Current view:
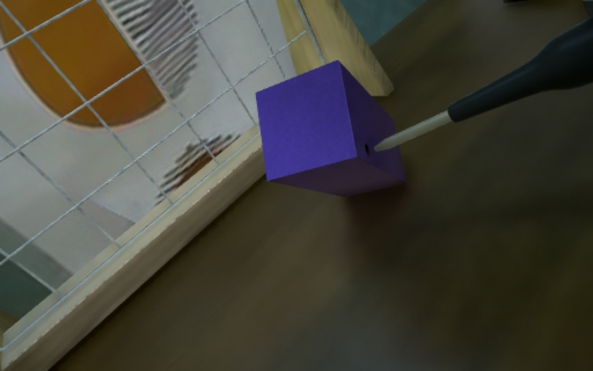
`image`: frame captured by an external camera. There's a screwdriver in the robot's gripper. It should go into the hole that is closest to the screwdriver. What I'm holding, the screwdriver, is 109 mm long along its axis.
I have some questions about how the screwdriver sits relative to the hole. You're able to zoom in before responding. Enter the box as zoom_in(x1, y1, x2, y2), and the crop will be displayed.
zoom_in(350, 100, 470, 220)
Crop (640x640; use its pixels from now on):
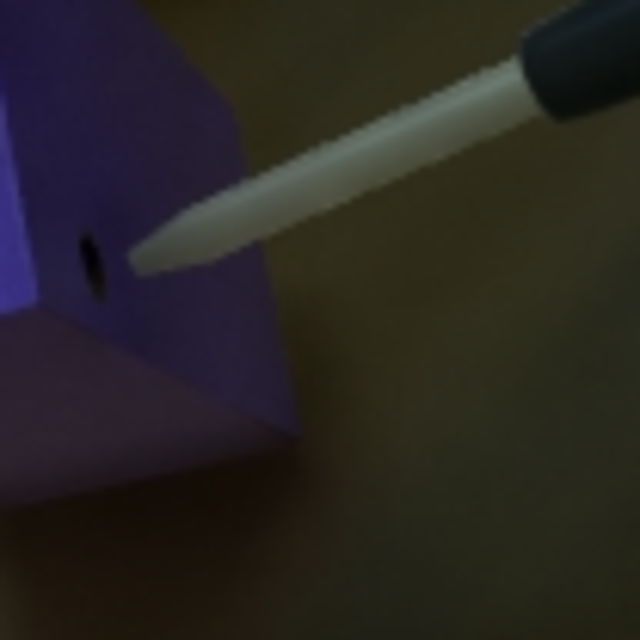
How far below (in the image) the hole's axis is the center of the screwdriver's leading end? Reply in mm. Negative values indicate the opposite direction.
+0.7
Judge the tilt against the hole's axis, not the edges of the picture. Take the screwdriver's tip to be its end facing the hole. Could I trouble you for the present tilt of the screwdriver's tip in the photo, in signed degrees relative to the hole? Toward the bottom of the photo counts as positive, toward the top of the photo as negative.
+9.1°
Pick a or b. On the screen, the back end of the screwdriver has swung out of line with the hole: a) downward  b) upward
b
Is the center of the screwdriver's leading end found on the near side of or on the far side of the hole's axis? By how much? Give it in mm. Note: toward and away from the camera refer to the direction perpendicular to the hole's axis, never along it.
7.1 mm to the far side
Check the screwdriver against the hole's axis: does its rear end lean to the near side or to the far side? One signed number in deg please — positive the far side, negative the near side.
-4.6
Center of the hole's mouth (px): [93, 266]
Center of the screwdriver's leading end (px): [135, 263]
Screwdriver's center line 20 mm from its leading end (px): [356, 163]
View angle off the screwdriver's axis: 72.5°
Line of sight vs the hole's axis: 75.7°
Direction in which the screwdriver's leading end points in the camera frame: [-0.78, 0.35, 0.51]
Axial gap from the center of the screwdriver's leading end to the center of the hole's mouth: 1.7 mm
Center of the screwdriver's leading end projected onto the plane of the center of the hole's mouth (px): [115, 269]
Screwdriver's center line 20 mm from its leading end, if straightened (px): [372, 199]
